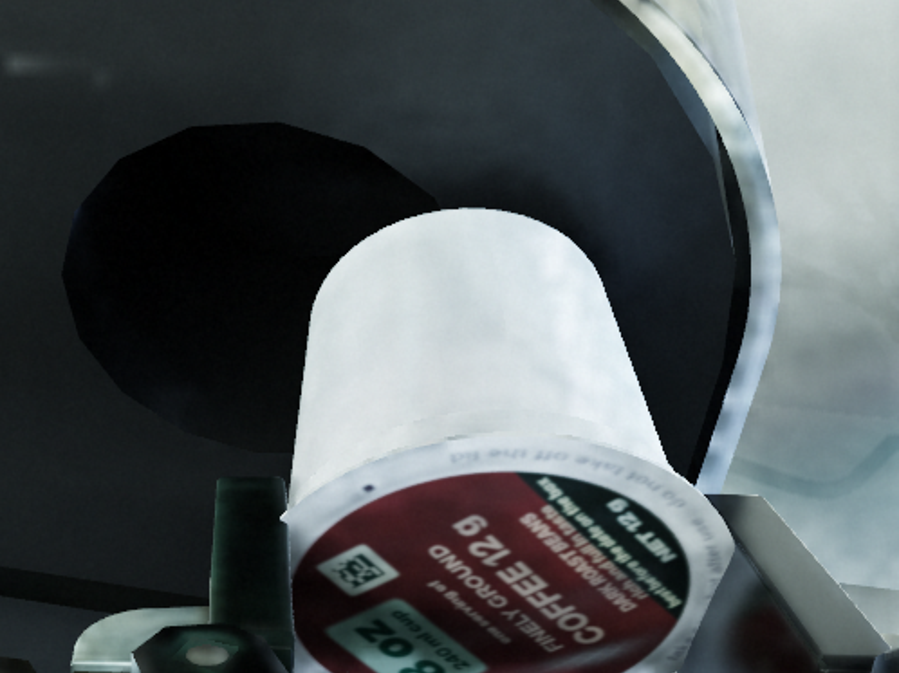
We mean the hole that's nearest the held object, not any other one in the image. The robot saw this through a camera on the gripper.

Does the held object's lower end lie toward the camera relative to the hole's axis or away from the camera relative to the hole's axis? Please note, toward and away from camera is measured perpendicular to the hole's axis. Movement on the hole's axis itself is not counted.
Toward
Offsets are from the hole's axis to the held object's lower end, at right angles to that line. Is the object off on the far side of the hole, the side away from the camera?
No
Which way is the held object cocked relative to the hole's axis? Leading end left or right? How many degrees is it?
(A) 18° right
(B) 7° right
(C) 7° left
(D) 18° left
C
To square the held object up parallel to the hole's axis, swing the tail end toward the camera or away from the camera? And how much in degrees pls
Toward, 3°
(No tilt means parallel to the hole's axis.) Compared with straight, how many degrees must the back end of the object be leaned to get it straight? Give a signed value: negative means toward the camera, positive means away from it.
-3°
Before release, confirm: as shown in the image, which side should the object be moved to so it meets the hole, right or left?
Left
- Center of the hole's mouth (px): (266, 299)
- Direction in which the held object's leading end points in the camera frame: [0.04, -0.68, 0.73]
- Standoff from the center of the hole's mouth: 5.6 mm
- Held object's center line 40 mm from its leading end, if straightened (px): (436, 545)
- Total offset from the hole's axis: 25.2 mm
